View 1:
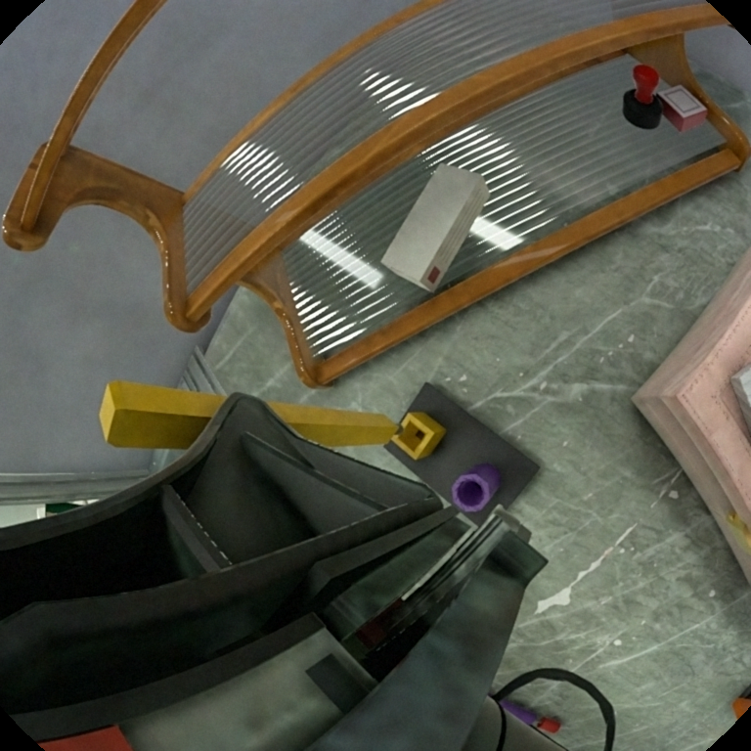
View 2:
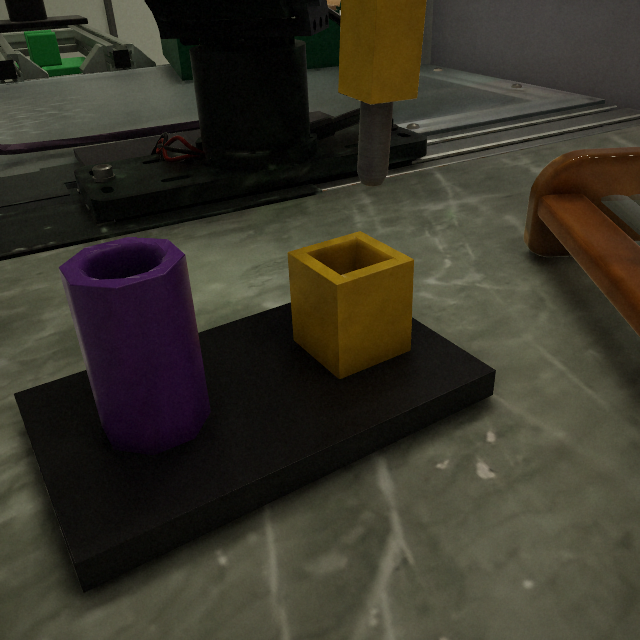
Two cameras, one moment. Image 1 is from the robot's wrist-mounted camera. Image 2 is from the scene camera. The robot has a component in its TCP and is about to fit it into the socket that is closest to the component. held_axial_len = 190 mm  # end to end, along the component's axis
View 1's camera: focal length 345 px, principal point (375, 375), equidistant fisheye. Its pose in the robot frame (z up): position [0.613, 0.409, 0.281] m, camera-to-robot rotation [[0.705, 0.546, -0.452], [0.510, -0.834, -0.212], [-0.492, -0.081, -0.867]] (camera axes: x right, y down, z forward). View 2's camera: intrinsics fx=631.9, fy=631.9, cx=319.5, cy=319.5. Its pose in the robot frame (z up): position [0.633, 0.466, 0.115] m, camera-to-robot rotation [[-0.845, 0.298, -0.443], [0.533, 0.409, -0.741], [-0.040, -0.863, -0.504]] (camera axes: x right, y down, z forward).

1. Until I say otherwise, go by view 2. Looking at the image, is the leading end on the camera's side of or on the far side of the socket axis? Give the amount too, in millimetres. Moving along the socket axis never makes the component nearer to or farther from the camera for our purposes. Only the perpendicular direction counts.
2.4 mm to the camera's side
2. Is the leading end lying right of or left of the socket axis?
right
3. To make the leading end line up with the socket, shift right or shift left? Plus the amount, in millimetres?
6.2 mm left
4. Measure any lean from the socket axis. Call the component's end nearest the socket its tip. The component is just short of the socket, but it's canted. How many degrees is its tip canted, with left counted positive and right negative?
+3°
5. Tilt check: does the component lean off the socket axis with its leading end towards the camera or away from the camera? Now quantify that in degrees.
1° away
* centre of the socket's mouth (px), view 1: (412, 436)
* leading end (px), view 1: (400, 429)
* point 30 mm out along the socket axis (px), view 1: (394, 439)
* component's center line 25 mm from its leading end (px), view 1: (383, 429)
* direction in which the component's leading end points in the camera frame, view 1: [0.49, 0.14, 0.86]
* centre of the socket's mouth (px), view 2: (349, 255)
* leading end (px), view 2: (371, 183)
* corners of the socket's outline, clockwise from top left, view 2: (308, 253), (356, 238), (391, 257), (341, 273)
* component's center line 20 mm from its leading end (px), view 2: (376, 104)
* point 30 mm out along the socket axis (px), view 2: (347, 149)
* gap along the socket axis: 21.7 mm
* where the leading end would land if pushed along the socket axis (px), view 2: (371, 258)
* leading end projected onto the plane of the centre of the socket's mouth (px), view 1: (412, 427)
